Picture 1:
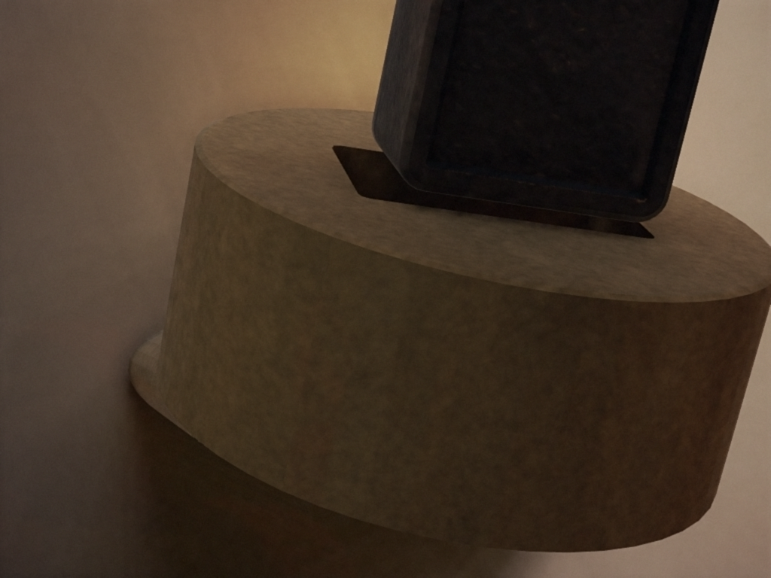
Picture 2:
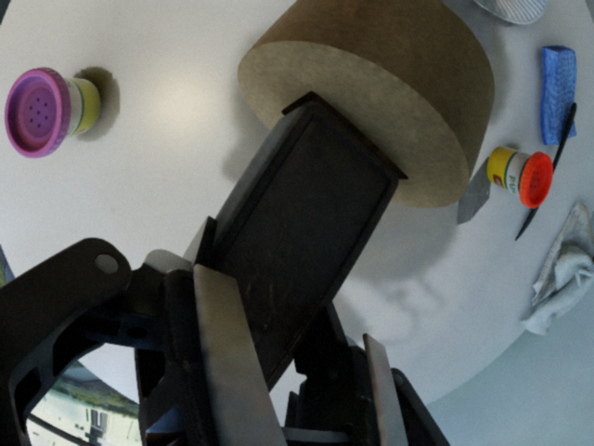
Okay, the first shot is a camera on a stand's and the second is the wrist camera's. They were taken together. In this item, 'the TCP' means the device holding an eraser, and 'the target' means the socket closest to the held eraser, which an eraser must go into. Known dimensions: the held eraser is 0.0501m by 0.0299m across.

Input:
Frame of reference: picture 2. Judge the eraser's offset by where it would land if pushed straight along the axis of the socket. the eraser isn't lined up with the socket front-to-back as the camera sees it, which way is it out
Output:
forward, toward the camera
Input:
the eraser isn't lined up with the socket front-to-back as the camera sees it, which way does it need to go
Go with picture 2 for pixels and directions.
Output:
back, away from the camera
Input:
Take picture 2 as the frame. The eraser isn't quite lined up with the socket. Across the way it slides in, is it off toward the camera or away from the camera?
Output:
toward
